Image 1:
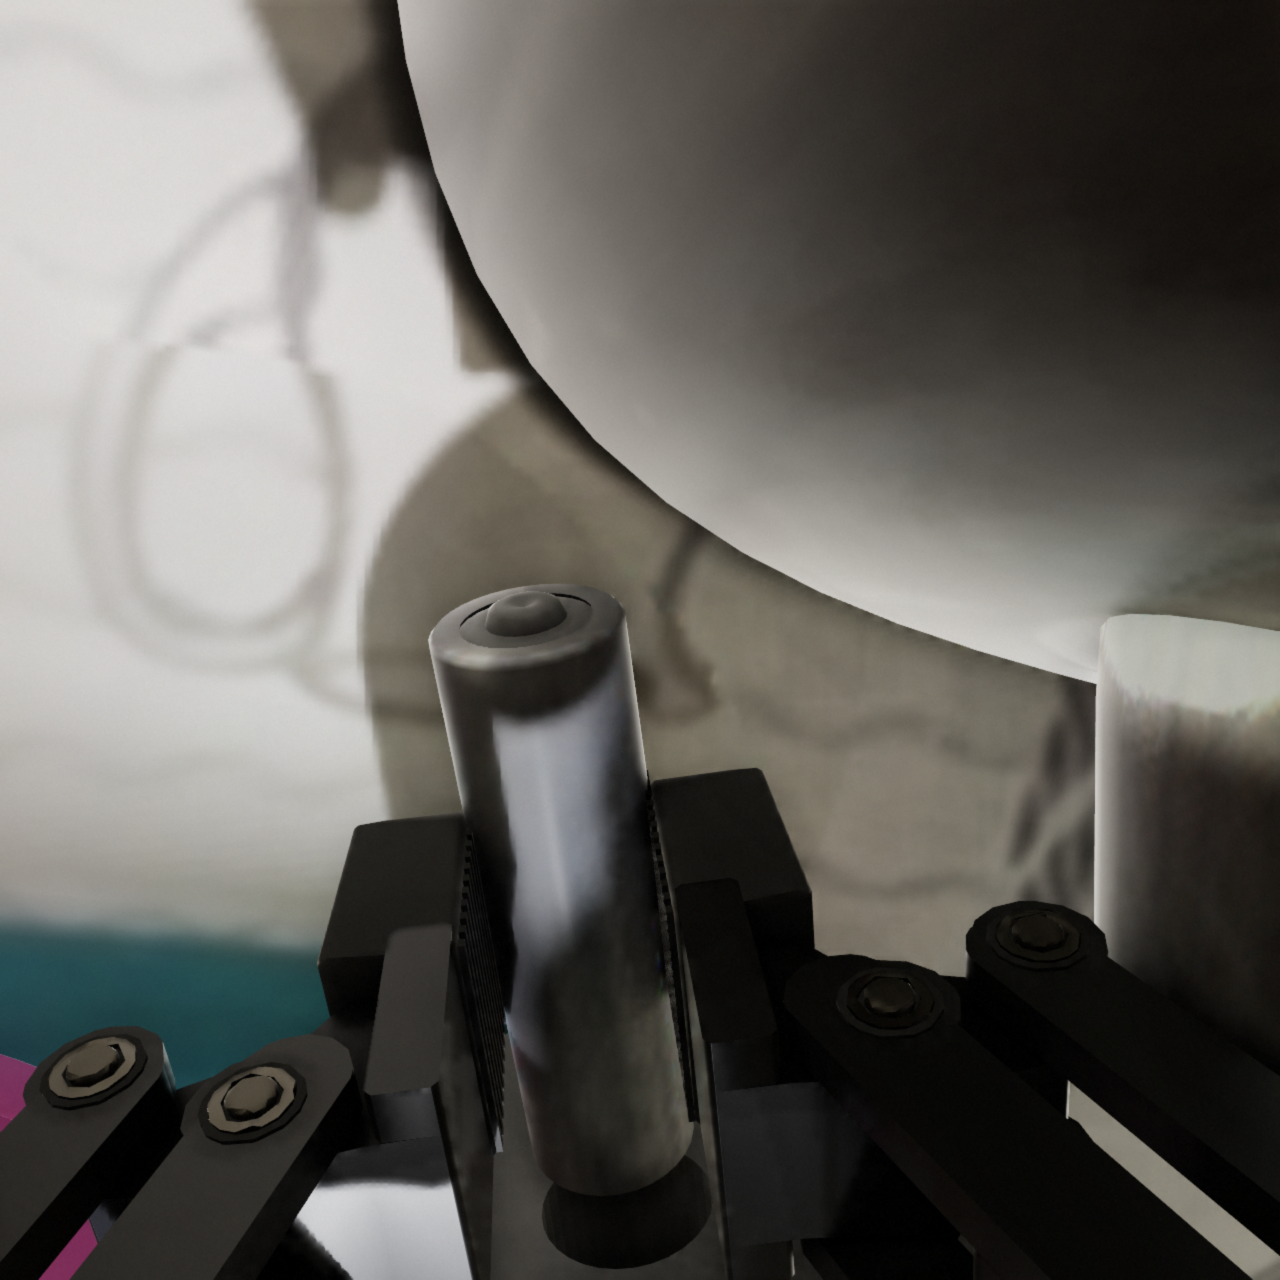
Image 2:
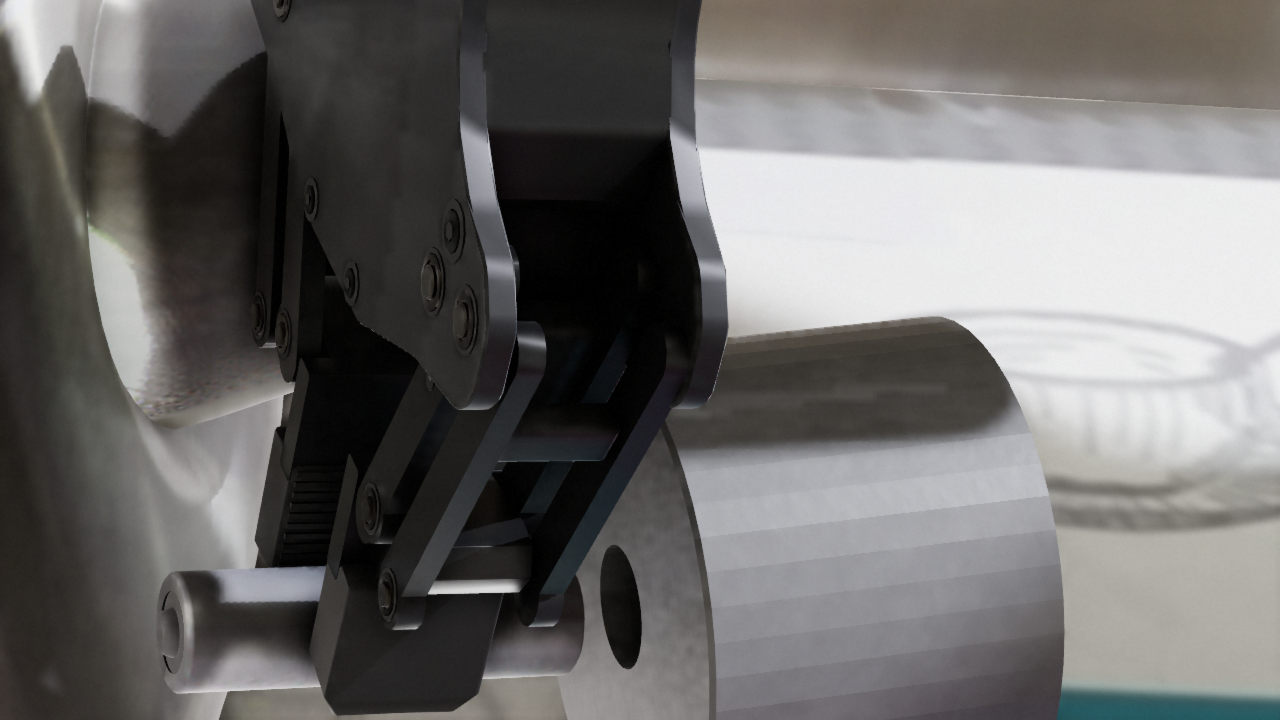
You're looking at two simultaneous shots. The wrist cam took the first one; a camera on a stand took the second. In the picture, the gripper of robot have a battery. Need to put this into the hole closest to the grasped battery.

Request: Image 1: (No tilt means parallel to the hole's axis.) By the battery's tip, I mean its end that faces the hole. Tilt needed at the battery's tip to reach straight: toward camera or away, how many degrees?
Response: Toward, 6°
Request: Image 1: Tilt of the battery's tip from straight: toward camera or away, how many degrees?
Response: Away, 6°
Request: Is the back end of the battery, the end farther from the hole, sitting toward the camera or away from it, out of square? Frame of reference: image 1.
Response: Toward the camera
